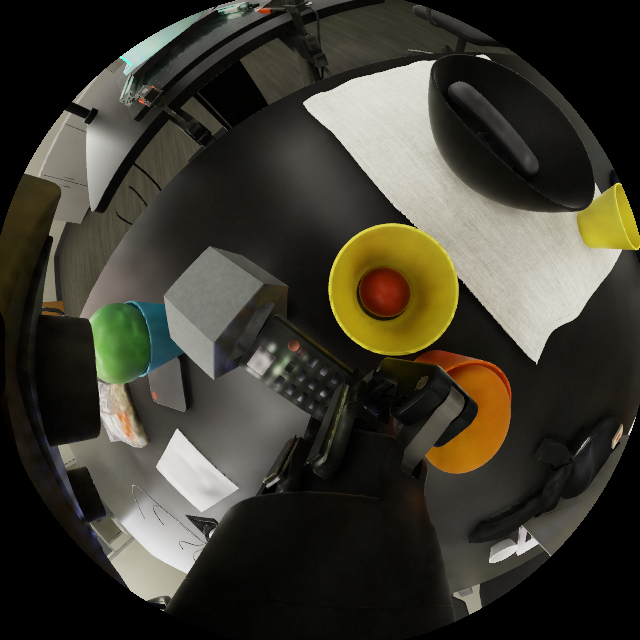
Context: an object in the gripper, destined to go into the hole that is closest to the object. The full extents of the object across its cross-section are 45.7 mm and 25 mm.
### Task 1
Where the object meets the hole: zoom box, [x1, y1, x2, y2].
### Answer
[170, 240, 360, 430]
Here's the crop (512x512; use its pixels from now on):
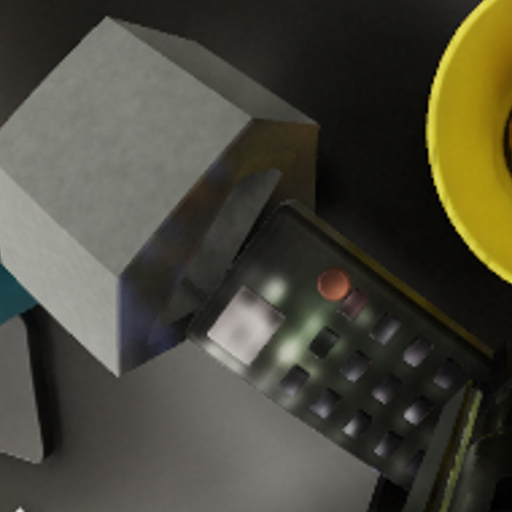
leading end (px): [236, 262]
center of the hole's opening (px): [220, 247]
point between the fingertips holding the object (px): [468, 424]
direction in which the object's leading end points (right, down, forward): [-0.78, -0.62, -0.12]
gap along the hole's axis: 4 mm
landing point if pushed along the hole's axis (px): [226, 254]
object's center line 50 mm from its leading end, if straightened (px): [386, 372]
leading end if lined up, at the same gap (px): [231, 255]
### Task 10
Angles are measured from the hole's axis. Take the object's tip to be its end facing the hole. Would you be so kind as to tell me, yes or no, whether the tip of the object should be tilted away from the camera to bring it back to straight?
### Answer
Yes
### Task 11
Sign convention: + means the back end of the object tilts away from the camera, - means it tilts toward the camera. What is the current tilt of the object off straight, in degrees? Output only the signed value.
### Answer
+13.8
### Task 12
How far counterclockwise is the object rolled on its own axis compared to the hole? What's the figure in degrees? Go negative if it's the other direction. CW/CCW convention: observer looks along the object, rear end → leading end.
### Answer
-12.3
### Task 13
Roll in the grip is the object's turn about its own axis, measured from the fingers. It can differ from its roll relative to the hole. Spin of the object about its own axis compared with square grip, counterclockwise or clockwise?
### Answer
clockwise
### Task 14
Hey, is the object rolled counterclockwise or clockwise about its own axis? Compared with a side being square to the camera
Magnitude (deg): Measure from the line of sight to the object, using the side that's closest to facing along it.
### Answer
counterclockwise, 12.2 degrees
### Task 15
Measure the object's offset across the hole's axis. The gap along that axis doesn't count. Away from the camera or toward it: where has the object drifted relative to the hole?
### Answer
Away from it
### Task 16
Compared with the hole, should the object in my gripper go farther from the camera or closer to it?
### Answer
It should go closer to the camera.
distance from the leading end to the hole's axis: 7 mm
